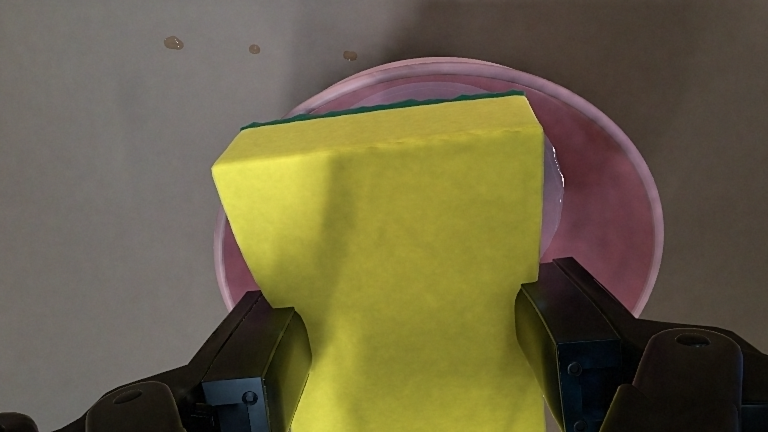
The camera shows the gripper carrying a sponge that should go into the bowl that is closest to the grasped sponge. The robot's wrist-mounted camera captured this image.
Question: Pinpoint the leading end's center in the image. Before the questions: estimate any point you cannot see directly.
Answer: (403, 275)

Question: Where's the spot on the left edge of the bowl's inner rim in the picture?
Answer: (229, 288)

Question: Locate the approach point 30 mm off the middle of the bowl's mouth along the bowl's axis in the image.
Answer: (441, 349)

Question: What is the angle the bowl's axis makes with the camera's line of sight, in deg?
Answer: 38°

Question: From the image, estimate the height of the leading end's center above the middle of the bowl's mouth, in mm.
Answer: 11.2 mm

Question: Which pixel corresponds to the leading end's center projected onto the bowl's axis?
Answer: (437, 302)

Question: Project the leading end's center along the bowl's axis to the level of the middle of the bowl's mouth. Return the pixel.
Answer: (403, 252)

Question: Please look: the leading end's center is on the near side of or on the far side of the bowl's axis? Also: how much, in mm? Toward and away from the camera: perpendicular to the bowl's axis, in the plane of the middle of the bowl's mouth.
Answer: near side, 10.5 mm

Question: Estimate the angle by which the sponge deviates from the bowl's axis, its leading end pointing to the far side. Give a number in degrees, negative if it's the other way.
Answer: 5

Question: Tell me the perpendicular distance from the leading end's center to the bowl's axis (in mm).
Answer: 14.0 mm
